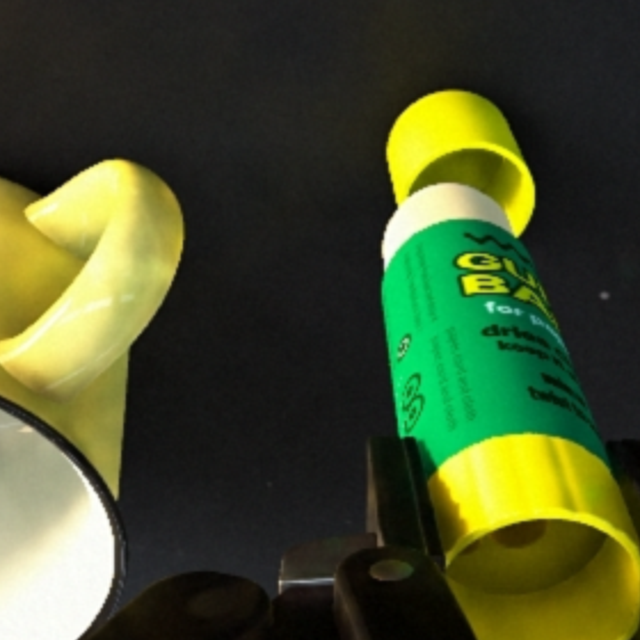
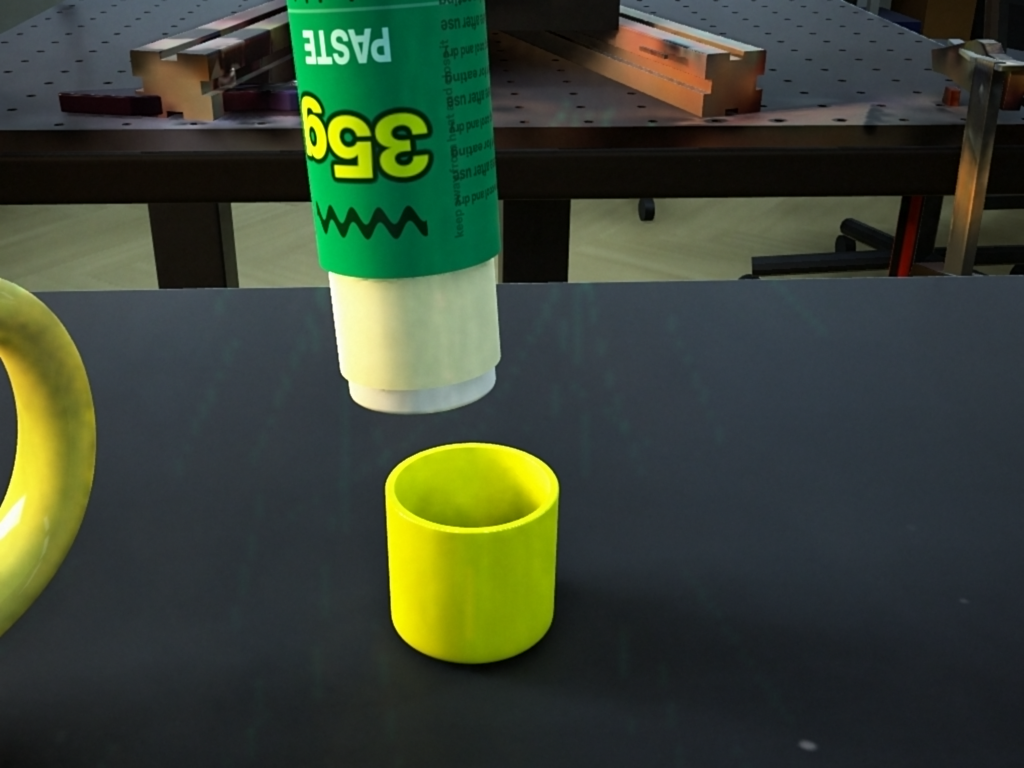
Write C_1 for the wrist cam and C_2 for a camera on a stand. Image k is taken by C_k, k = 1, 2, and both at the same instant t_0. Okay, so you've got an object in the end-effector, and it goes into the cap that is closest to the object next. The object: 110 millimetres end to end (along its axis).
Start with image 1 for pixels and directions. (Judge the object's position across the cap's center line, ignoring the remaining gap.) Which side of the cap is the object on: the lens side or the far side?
the lens side
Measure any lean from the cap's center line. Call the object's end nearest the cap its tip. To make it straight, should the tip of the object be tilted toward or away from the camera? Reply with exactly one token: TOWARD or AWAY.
TOWARD
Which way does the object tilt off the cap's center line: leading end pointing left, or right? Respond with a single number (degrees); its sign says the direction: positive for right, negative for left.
+1
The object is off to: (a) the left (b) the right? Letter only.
a
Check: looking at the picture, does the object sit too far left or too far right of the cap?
Too far left
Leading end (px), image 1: [446, 237]
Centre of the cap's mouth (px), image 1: [467, 204]
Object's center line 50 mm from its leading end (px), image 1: [476, 360]
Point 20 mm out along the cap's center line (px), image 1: [482, 251]
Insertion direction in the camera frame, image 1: [-0.11, -0.59, 0.80]
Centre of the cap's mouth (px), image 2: [472, 485]
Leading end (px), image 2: [423, 388]
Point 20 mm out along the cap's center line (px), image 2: [471, 383]
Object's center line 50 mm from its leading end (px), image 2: [394, 88]
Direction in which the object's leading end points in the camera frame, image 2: [0.06, 0.93, 0.36]
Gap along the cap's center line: 18.7 mm
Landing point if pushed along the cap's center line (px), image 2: [425, 482]
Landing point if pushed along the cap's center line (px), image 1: [433, 193]
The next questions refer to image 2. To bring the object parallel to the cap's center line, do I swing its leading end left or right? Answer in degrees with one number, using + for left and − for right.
+4
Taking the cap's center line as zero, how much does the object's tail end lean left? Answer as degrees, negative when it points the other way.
+4
